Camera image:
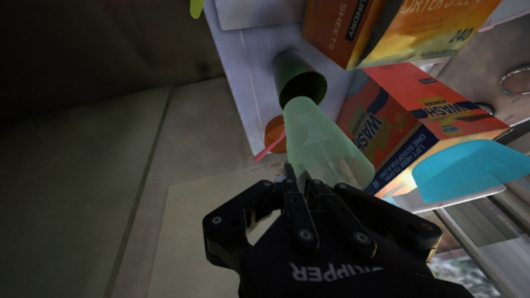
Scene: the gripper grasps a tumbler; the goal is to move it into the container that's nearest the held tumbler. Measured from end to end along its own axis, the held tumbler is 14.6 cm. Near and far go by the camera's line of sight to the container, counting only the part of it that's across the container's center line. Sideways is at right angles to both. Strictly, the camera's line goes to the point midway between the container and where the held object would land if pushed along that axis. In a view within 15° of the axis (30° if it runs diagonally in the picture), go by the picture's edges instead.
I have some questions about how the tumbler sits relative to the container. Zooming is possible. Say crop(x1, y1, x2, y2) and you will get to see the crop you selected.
crop(220, 20, 440, 240)
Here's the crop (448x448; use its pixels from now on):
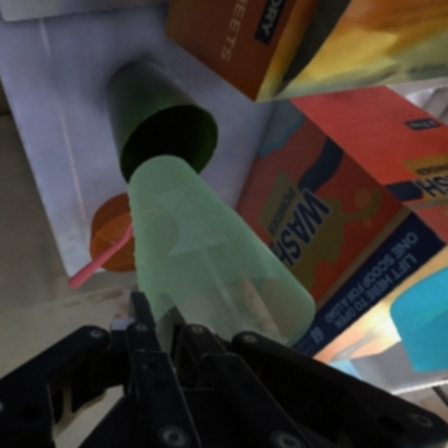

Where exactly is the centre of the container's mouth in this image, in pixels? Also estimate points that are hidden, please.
[168, 153]

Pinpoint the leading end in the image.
[160, 185]

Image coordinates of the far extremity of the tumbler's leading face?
[172, 208]

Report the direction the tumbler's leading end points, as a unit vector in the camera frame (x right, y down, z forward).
[-0.07, -0.67, 0.74]

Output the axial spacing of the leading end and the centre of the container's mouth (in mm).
8 mm

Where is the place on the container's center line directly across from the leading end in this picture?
[171, 159]

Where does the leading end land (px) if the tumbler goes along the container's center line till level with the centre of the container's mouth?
[157, 179]

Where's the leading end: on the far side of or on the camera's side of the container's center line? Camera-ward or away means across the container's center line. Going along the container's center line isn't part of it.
Far side

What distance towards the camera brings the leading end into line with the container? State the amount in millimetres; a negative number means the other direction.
18

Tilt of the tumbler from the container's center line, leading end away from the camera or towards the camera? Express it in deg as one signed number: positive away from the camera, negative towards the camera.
12

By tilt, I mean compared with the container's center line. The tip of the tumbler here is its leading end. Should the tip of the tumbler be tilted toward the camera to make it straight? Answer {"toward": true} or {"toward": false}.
{"toward": true}

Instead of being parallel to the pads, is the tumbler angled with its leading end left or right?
Left
